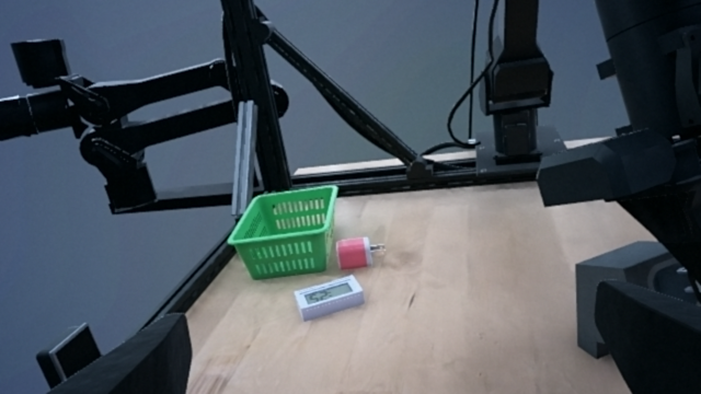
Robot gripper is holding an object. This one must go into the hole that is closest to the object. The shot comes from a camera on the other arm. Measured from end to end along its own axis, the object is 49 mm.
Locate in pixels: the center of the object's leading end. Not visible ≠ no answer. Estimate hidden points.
(682, 279)

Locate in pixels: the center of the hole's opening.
(675, 290)

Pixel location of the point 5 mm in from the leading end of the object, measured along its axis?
(689, 279)

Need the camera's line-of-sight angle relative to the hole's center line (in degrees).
46°

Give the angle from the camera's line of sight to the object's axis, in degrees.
49°

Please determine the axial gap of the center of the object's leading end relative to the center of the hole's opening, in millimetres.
7.1 mm

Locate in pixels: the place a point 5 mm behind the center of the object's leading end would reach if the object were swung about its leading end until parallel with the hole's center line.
(689, 280)

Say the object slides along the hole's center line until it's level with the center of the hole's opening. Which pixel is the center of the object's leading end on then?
(673, 278)

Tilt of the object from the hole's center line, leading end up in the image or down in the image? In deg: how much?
Down, 5°

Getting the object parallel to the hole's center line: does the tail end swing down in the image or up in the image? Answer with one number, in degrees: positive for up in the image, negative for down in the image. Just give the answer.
-5

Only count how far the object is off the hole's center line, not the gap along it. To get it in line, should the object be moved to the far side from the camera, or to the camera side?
To the far side from the camera, 2.4 mm.

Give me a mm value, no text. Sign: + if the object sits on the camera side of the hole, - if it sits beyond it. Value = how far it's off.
2.4

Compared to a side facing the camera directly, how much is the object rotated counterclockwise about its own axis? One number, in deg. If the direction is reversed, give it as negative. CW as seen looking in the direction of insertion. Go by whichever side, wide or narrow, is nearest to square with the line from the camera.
23

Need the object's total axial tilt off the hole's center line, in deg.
6°
